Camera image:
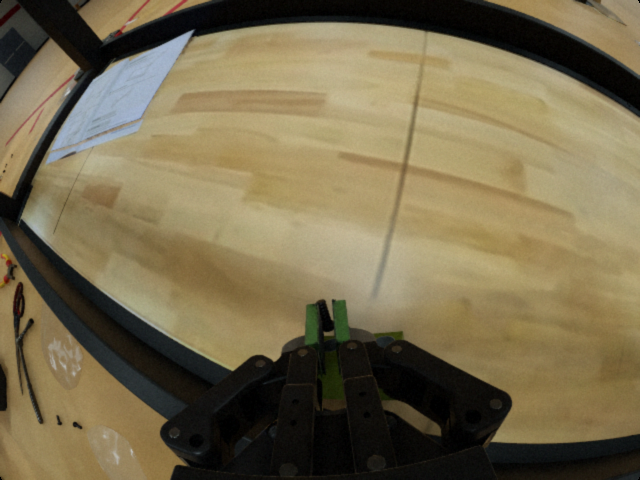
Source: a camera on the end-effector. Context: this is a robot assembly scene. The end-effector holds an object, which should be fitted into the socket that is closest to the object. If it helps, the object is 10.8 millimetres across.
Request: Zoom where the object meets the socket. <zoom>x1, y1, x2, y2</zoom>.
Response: <zoom>280, 280, 380, 380</zoom>
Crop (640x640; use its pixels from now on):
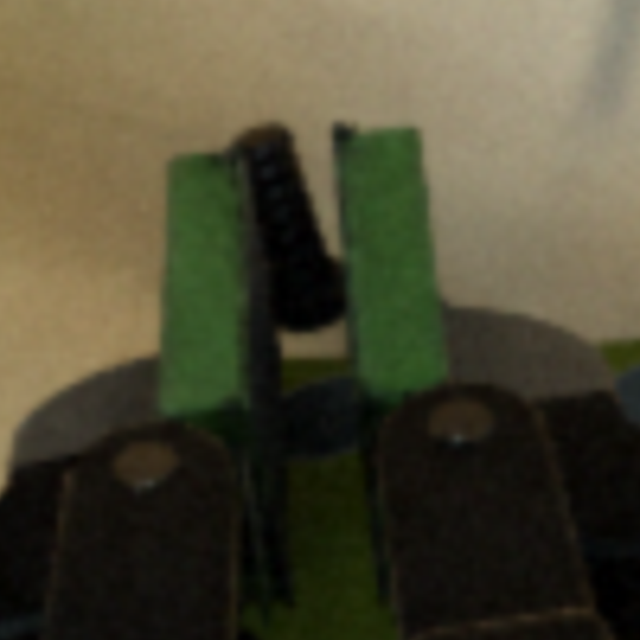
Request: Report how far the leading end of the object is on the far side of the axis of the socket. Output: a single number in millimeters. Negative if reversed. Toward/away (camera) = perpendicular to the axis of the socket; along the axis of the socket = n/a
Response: 0.5
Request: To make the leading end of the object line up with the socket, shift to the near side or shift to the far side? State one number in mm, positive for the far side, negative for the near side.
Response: -0.5
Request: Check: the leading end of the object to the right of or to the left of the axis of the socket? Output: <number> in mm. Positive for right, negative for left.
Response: 2.1
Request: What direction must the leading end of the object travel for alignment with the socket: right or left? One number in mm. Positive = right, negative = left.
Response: -2.1
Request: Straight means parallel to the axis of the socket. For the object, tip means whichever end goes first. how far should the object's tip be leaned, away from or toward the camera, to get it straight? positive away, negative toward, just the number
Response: +5.1°
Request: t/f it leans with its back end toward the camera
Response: false
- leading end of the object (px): (316, 318)
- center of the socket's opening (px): (325, 417)
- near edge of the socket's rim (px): (337, 453)
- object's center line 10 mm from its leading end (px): (287, 226)
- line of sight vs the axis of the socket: 55.2°
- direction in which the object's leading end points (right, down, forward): [0.28, 0.95, 0.14]
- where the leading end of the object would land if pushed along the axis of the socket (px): (345, 407)
